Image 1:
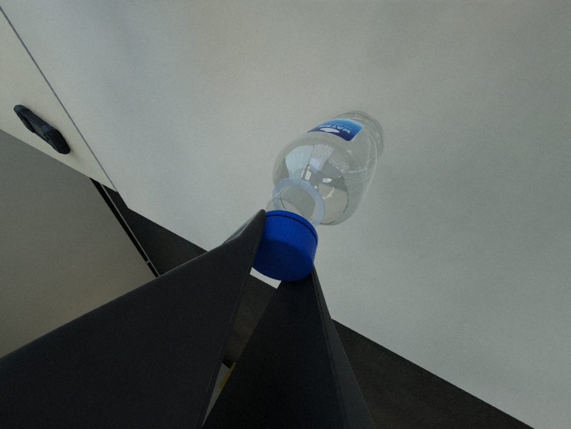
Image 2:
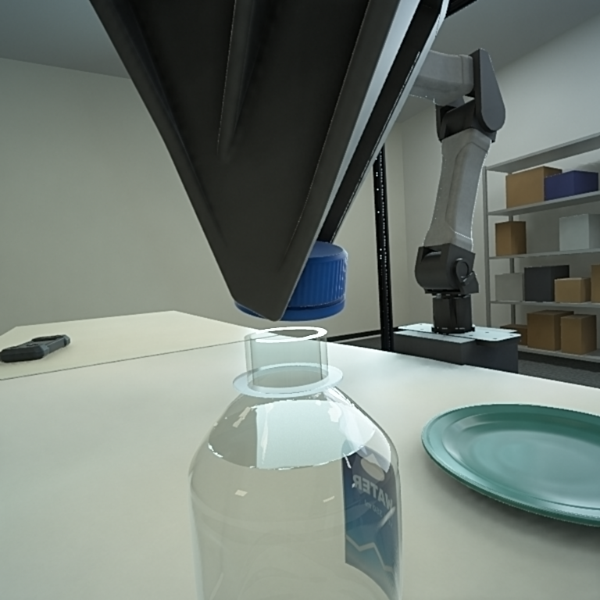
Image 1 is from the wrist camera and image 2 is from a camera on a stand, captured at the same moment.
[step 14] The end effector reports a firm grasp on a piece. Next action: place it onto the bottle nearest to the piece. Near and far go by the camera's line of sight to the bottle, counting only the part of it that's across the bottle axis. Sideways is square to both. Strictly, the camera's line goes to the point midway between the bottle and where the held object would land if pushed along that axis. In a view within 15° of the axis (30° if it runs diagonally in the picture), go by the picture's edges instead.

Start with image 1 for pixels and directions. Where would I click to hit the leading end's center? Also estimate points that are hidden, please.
(285, 235)
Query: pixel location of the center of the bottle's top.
(285, 218)
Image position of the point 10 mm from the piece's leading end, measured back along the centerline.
(279, 252)
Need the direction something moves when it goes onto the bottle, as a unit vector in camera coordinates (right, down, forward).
[0.50, -0.54, 0.68]
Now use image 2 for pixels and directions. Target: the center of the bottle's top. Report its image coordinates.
(285, 333)
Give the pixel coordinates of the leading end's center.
(289, 301)
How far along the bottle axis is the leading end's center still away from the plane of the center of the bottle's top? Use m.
0.0096 m
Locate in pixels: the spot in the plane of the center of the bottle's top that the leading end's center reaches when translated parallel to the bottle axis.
(291, 336)
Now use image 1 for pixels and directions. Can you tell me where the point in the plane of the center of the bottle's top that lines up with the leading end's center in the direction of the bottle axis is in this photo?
(295, 223)
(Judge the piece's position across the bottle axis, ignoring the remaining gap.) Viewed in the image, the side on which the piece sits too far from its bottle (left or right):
Right
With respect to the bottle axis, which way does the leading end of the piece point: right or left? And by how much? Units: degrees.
15° left
